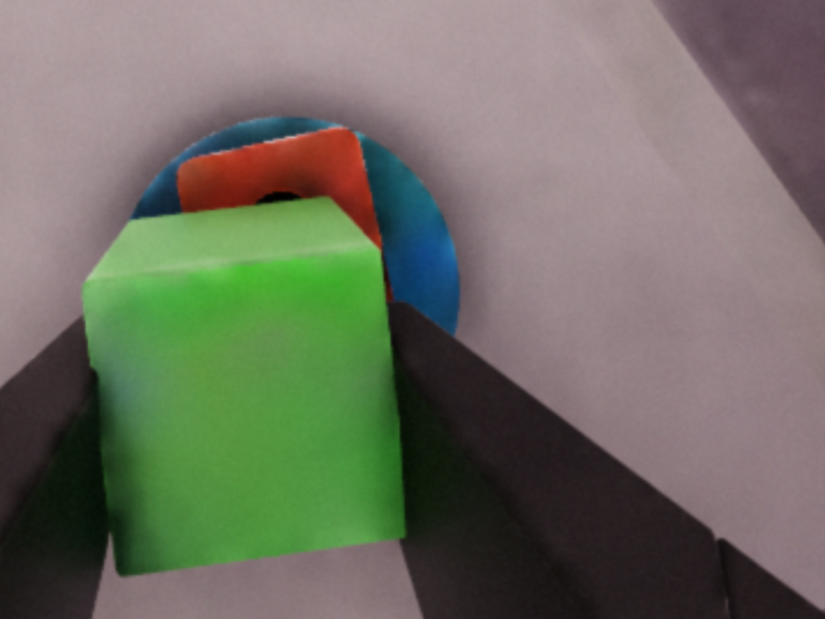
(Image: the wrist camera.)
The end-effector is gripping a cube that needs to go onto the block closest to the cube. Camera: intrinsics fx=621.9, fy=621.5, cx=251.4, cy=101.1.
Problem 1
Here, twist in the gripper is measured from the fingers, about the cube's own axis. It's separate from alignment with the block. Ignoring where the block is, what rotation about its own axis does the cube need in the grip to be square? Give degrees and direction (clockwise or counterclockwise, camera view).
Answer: 5° clockwise
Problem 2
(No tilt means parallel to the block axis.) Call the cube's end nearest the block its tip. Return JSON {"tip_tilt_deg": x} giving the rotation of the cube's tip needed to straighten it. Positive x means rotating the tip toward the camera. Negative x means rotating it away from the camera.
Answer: {"tip_tilt_deg": -4}
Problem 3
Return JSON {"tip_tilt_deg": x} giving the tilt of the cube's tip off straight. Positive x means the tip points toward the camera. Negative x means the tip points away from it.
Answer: {"tip_tilt_deg": 4}
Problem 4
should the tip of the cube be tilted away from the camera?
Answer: yes
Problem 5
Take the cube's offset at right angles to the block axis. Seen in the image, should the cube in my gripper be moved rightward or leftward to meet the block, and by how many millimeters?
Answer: Rightward, 7.6 mm
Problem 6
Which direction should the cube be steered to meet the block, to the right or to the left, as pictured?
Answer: It should be steered to the right.
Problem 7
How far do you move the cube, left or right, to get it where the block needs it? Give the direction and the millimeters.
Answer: 7.6 mm right
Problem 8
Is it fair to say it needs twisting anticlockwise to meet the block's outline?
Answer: Yes
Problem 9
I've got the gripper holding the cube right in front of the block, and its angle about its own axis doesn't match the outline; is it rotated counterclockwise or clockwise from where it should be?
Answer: It's rotated 5° clockwise from where it should be.
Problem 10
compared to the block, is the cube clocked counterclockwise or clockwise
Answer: clockwise
